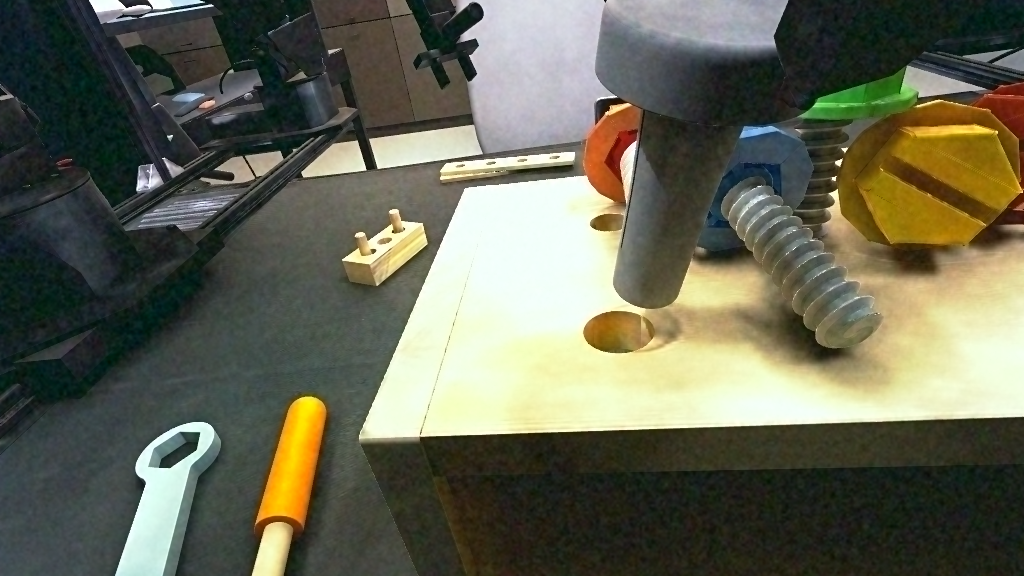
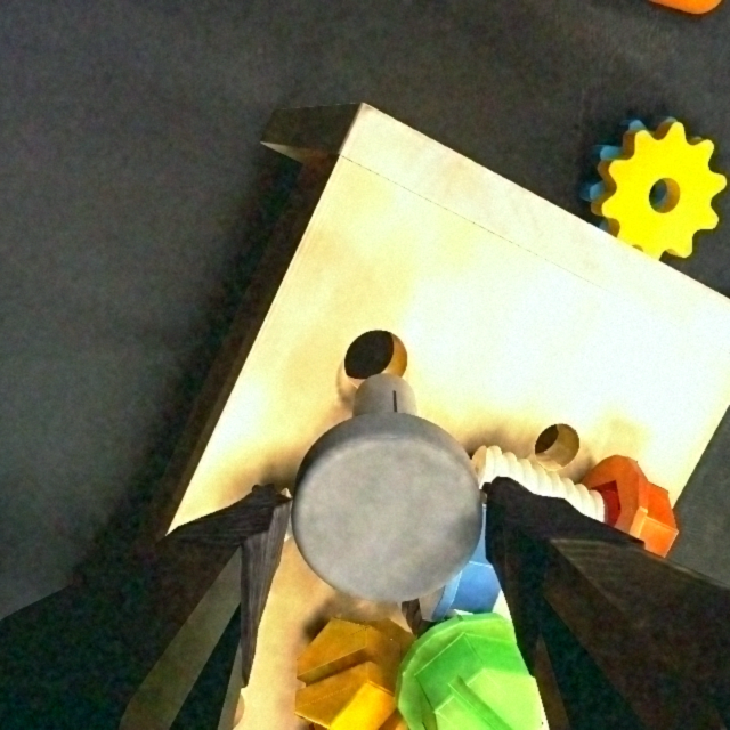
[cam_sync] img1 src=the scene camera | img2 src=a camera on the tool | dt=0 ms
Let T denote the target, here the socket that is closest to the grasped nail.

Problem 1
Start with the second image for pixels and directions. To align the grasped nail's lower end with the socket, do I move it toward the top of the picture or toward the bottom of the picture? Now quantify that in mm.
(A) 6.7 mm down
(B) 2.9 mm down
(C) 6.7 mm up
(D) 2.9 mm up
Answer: C
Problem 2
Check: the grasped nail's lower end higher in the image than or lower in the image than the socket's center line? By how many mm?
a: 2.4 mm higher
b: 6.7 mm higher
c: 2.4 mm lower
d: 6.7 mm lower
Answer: d
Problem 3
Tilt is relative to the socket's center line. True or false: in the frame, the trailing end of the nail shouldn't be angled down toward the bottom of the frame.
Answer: True
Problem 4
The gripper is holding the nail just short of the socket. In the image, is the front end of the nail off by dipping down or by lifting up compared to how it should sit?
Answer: up
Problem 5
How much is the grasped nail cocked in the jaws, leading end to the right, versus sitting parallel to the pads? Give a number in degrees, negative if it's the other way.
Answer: 1
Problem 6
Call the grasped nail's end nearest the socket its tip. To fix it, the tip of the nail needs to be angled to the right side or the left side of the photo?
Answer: It needs to be angled to the left side.
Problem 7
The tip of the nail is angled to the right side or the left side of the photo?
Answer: It is angled to the right side.
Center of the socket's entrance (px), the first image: (618, 330)
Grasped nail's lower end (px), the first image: (645, 285)
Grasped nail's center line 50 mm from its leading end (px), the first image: (711, 42)
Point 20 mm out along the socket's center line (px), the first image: (614, 251)
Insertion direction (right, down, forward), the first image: [0.14, 0.84, 0.53]
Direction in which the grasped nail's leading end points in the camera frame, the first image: [-0.01, 0.71, 0.71]
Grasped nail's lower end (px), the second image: (384, 401)
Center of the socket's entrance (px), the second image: (376, 361)
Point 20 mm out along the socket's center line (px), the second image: (400, 386)
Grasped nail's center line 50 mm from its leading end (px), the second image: (386, 509)
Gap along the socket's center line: 9.7 mm
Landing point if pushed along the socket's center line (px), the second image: (373, 389)
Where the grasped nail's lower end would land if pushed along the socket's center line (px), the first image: (645, 322)
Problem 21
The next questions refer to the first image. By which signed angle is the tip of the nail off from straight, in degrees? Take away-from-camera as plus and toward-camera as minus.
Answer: +11°
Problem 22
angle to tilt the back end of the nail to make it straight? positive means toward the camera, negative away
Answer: -11°
